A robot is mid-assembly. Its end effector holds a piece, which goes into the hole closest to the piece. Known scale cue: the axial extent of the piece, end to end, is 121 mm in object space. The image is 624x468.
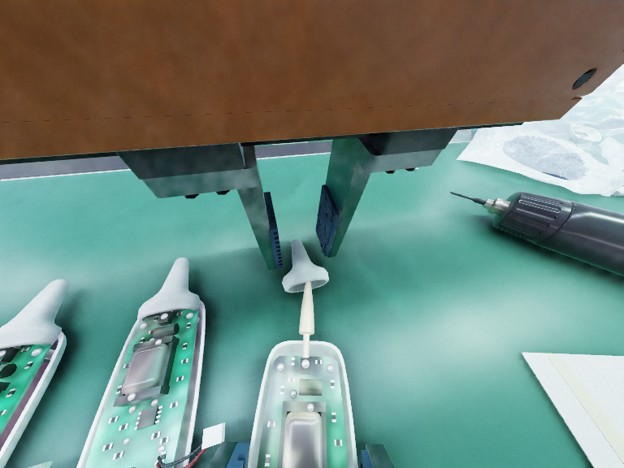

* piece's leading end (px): [308, 282]
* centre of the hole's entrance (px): [307, 285]
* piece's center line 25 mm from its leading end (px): [306, 334]
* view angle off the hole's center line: 64°
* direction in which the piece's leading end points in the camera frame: [0.02, -0.75, 0.66]
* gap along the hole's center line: 1.8 mm
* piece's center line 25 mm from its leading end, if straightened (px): [321, 332]
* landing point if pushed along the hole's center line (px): [307, 279]
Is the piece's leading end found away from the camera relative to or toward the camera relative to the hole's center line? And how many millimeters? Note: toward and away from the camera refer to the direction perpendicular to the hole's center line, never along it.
6.8 mm toward
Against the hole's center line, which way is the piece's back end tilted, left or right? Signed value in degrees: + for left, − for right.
+16
